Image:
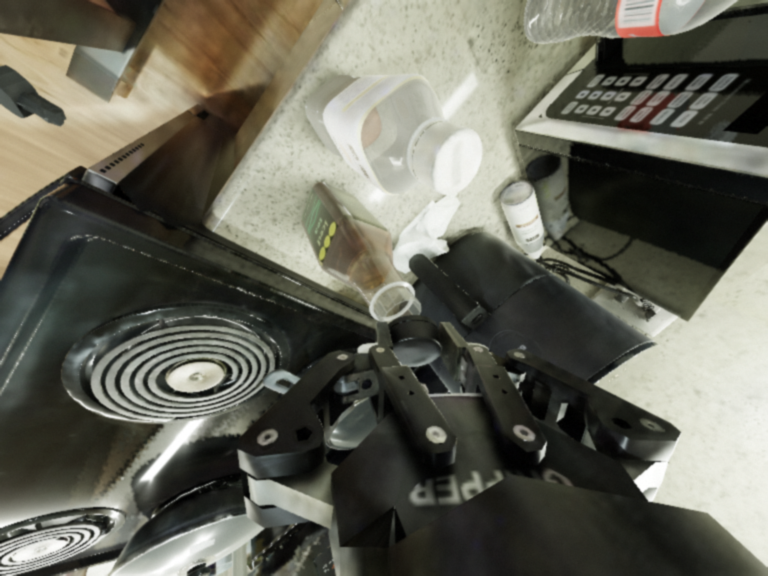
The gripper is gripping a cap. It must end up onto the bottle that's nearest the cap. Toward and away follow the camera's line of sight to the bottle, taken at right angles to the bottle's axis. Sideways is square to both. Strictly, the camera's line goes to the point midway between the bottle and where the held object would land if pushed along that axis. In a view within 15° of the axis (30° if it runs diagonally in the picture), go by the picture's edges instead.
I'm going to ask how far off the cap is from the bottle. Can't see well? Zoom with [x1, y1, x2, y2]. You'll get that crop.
[350, 280, 460, 390]
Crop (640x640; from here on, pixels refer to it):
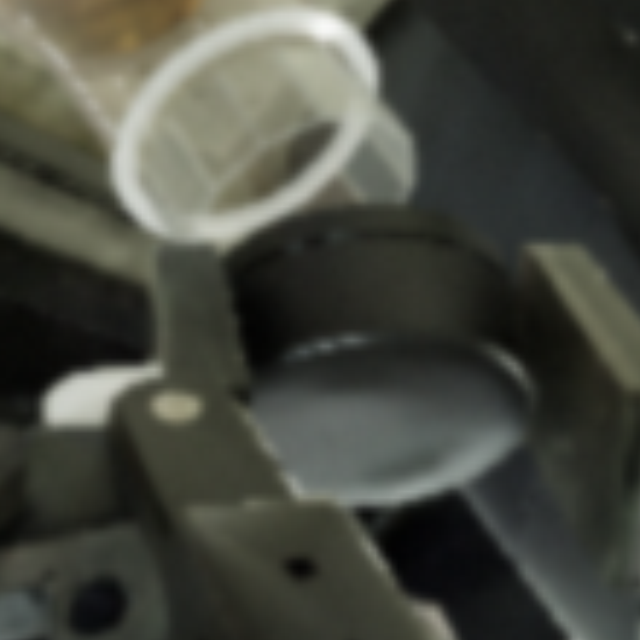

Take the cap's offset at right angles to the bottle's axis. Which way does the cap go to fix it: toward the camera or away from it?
Toward the camera, 2.1 mm.

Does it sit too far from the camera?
Yes.
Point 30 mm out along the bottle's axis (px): [428, 390]
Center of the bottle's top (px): [304, 212]
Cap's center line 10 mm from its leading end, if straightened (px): [393, 359]
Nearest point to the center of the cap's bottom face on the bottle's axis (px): [355, 284]
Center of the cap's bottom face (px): [351, 299]
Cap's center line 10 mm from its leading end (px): [362, 369]
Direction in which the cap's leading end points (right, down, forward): [-0.05, -0.70, 0.71]

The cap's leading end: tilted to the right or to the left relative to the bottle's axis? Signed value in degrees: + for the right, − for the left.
21.1

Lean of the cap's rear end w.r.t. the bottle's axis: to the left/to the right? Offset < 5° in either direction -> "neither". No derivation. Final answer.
Left
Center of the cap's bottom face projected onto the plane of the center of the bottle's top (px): [301, 226]
